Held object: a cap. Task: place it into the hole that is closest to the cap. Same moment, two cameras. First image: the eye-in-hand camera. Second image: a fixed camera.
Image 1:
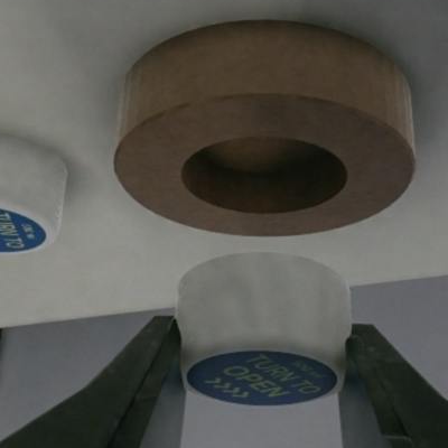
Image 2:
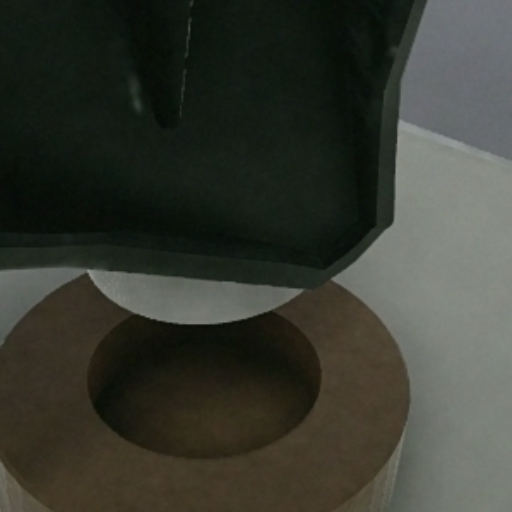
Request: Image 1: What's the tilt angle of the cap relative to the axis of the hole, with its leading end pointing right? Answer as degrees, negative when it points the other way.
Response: 0

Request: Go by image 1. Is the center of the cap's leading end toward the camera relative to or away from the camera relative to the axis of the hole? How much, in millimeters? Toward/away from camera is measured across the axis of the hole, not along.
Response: toward, 0.2 mm

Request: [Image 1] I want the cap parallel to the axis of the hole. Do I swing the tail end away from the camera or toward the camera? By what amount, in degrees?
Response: away, 7°

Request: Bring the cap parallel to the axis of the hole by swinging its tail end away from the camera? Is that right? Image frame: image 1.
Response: yes
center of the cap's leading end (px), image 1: x=263, y=293
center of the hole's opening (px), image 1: x=264, y=178
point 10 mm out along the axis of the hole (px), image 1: x=263, y=227
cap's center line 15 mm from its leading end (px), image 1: x=261, y=375
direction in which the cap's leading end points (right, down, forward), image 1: [0.02, -0.84, 0.55]
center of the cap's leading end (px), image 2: x=211, y=237
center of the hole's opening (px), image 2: x=207, y=370
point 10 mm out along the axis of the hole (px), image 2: x=209, y=315
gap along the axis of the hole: 22.8 mm
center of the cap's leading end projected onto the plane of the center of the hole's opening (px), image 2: x=205, y=370
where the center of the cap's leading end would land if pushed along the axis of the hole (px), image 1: x=264, y=178

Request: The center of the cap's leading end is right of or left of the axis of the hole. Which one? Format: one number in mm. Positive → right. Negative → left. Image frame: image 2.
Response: -0.2
